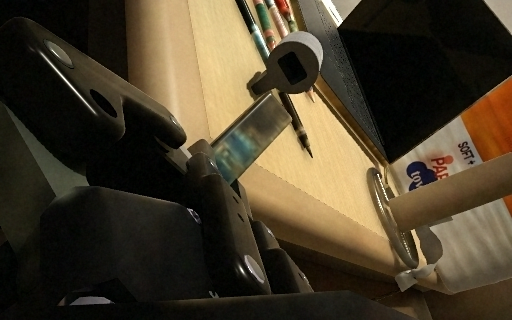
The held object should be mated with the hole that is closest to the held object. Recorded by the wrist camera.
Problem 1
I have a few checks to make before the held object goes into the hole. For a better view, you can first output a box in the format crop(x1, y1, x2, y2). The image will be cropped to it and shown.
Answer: crop(140, 10, 350, 220)
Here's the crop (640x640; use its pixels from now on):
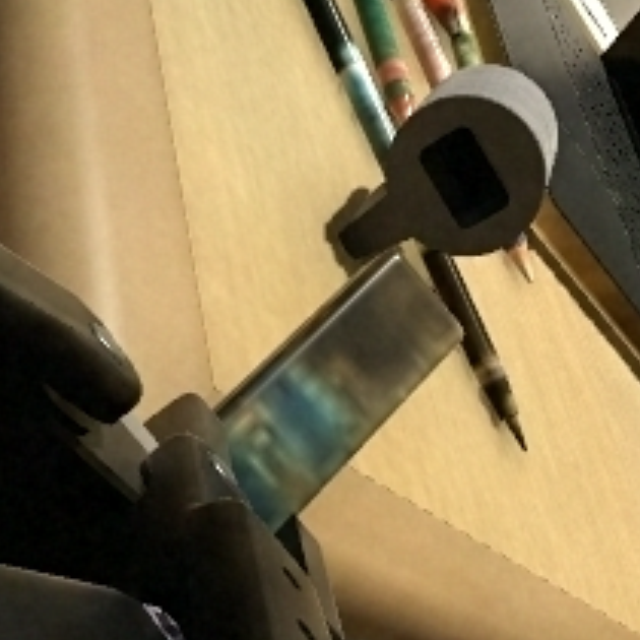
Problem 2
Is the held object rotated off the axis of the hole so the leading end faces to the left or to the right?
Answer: Right
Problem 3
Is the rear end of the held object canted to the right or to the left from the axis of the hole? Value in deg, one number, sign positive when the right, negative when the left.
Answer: -26
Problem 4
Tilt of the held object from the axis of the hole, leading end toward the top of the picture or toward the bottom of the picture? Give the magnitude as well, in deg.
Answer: Up, 21 deg
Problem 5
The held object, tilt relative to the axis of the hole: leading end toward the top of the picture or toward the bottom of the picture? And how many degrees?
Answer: Up, 21 deg
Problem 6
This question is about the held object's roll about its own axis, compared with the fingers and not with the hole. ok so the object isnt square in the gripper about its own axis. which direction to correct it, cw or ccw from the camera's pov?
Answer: cw
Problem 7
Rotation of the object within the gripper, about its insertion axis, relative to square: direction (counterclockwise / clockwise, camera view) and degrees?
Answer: counterclockwise, 9°
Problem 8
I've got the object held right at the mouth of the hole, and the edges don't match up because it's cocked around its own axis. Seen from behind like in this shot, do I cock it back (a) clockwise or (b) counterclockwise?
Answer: a
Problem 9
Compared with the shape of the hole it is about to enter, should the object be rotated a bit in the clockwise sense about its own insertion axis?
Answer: Yes
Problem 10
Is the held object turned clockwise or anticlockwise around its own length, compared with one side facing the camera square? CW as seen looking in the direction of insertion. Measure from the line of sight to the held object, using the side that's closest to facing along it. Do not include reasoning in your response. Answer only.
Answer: Clockwise
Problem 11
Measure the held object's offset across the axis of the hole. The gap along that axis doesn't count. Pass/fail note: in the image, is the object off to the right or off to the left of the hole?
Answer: Off to the right
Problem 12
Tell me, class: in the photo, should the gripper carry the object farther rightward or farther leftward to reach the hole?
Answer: It should carry it farther leftward.
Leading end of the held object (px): (416, 297)
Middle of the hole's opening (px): (464, 178)
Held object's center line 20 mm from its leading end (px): (341, 374)
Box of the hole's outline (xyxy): [414, 122, 513, 232]
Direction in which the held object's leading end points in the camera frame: [0.60, -0.64, 0.48]
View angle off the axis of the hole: 15 deg
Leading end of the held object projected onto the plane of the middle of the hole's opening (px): (476, 179)
